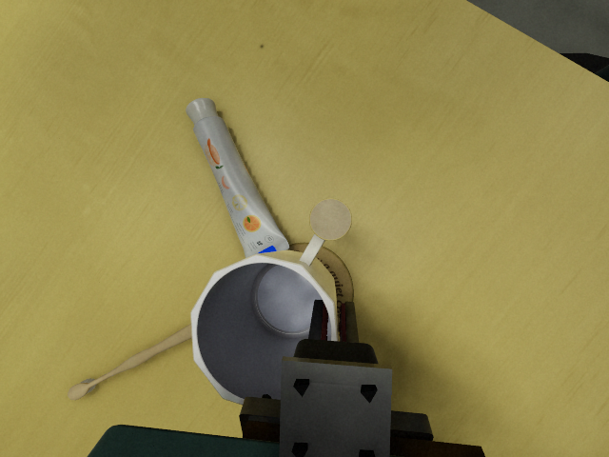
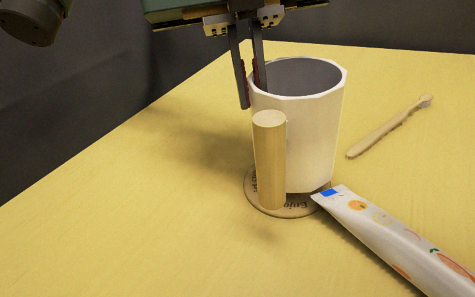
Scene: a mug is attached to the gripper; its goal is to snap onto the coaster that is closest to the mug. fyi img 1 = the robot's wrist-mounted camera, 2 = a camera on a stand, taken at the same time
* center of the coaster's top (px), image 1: [304, 291]
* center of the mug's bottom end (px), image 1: [291, 295]
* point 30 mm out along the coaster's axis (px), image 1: [299, 297]
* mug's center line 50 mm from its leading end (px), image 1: [281, 308]
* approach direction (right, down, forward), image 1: [0.12, 0.04, 0.99]
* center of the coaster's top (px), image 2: [286, 181]
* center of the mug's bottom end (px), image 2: [293, 164]
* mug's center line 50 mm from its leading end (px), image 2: [294, 127]
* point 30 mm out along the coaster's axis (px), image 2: [286, 161]
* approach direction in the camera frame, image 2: [0.10, 0.78, 0.62]
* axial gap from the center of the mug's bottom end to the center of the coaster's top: 24.5 mm
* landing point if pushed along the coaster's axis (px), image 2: [293, 180]
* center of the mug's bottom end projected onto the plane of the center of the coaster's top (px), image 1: [295, 290]

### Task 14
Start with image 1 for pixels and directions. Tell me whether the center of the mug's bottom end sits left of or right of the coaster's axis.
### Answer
left

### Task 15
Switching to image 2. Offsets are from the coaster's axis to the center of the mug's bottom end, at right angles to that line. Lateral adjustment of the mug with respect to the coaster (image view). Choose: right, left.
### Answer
Left
